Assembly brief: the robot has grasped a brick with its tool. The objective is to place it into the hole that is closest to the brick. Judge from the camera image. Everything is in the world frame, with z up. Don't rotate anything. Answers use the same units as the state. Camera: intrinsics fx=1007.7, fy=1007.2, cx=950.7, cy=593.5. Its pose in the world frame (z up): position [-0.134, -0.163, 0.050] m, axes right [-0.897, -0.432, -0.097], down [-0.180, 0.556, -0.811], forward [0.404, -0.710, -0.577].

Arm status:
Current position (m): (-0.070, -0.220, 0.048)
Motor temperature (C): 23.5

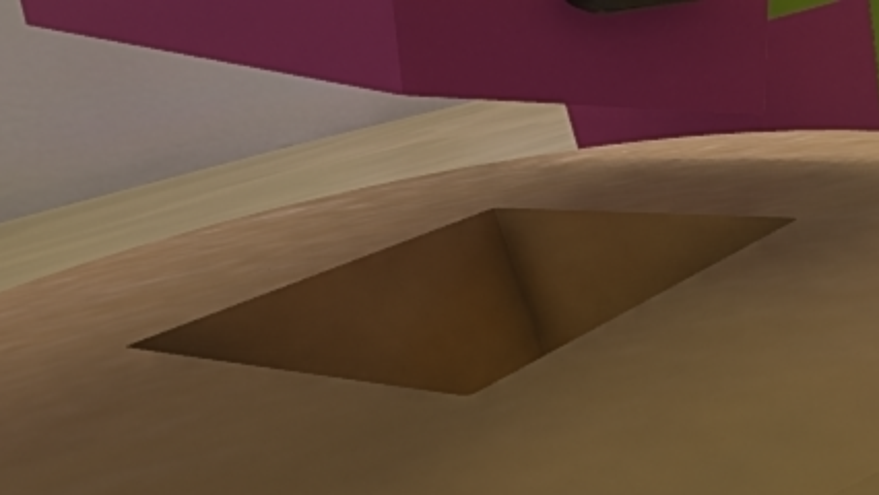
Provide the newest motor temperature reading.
23.5 C
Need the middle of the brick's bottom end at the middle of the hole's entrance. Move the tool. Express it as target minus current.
(-0.003, 0.004, -0.012)
